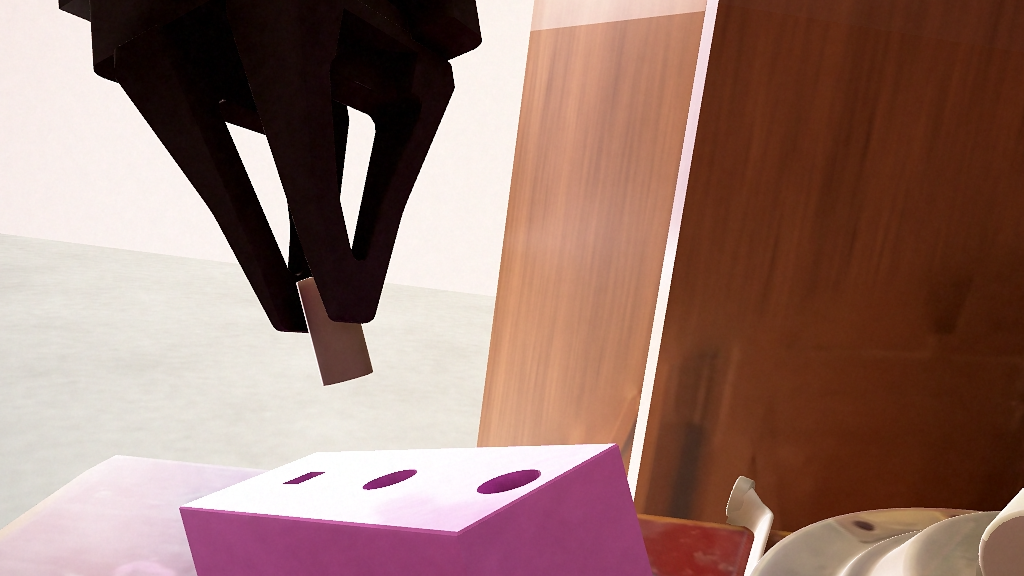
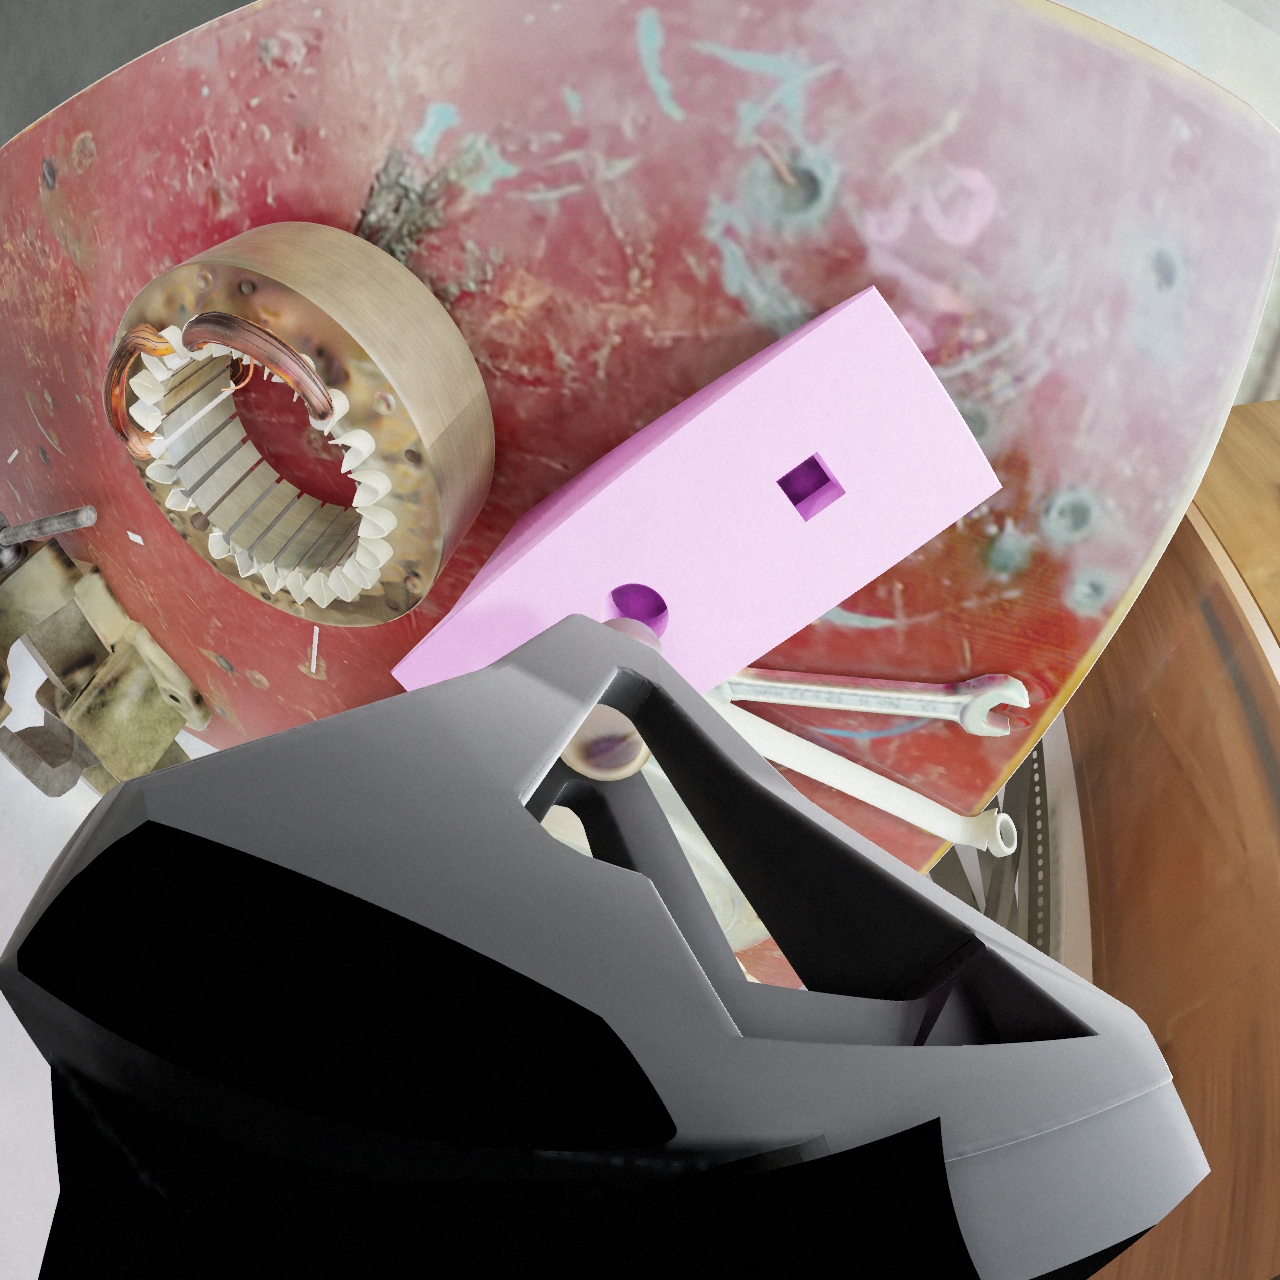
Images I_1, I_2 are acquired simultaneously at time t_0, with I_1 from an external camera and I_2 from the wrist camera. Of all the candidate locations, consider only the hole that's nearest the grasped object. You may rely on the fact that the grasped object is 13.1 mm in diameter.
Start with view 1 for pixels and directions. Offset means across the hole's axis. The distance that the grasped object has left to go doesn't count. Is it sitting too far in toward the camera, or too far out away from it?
Too far out away from it

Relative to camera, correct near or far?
Near

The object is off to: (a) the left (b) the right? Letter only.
a

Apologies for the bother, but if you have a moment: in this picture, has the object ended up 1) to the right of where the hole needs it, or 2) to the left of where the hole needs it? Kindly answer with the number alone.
2
